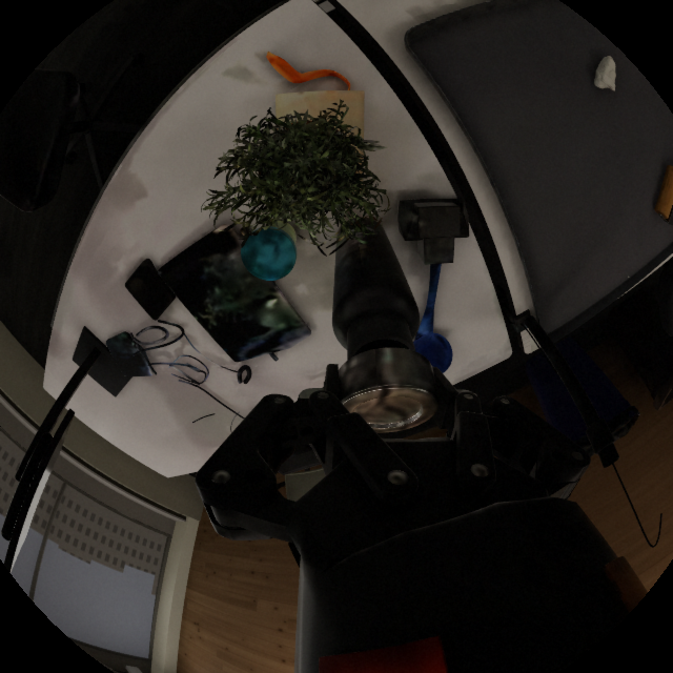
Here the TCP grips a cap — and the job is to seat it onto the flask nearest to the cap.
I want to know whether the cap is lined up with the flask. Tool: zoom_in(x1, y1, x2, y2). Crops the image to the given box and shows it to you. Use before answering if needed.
zoom_in(260, 270, 470, 480)
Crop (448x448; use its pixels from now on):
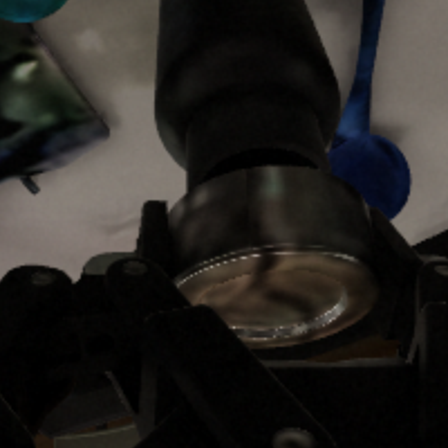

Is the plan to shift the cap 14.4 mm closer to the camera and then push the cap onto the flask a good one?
No. That move goes the wrong way. Swing the cap's rear end 3° right and 9° closer to the camera, pivoting on its leading end. Move the cap 14.4 mm farther from the camera. Then slide it straight on.
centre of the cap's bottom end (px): (266, 230)
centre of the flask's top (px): (261, 199)
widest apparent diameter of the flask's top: 149 px
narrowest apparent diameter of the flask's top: 107 px
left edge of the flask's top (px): (187, 210)
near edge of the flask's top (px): (252, 141)
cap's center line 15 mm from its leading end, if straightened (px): (273, 273)
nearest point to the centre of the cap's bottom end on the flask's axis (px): (271, 263)
